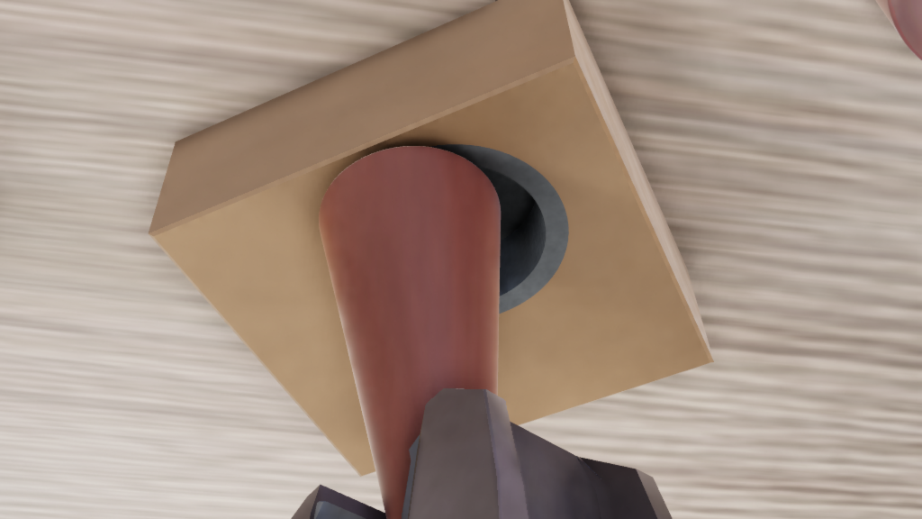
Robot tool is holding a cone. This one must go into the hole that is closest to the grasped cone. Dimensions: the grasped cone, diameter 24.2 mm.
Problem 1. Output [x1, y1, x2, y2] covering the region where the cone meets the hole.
[160, 59, 620, 519]
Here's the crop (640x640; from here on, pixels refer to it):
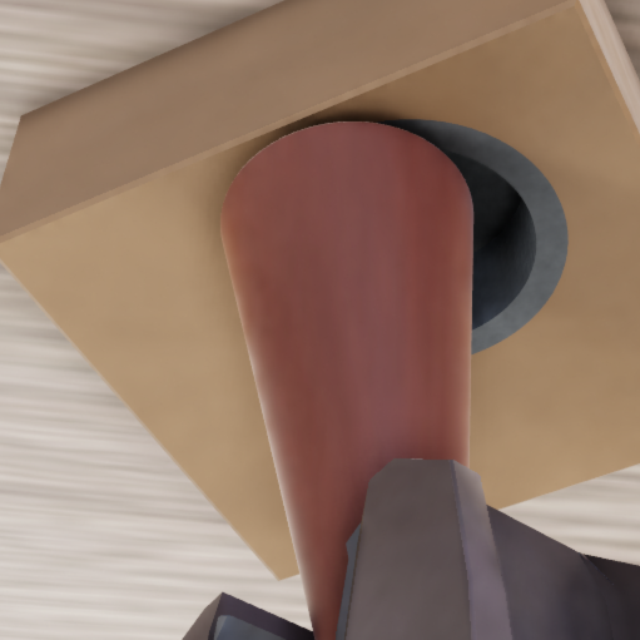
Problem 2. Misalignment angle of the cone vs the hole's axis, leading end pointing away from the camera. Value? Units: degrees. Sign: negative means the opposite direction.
-1
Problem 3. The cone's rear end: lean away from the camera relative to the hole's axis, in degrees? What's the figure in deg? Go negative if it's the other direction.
1
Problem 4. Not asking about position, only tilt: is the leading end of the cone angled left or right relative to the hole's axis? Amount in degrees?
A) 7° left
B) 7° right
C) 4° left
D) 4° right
C
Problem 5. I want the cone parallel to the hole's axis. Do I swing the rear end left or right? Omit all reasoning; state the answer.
left
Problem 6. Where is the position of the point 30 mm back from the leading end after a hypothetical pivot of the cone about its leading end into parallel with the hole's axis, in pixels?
(345, 454)
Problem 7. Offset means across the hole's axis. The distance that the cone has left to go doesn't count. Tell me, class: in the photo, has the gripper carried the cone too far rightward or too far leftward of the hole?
It has carried it too far leftward.
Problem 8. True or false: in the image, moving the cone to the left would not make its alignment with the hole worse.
False
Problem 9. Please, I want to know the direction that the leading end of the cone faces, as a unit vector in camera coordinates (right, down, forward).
[-0.10, -0.67, 0.73]
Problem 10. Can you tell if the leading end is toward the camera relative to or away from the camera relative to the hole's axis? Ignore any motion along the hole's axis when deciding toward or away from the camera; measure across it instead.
toward
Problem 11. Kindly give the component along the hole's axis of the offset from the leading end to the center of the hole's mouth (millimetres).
1.3 mm
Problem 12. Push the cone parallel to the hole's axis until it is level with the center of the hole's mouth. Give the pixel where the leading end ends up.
(347, 212)
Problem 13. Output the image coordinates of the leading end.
(347, 221)
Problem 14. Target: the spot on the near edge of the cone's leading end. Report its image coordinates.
(344, 118)
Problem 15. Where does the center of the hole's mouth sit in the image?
(408, 251)
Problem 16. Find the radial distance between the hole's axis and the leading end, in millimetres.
7.7 mm
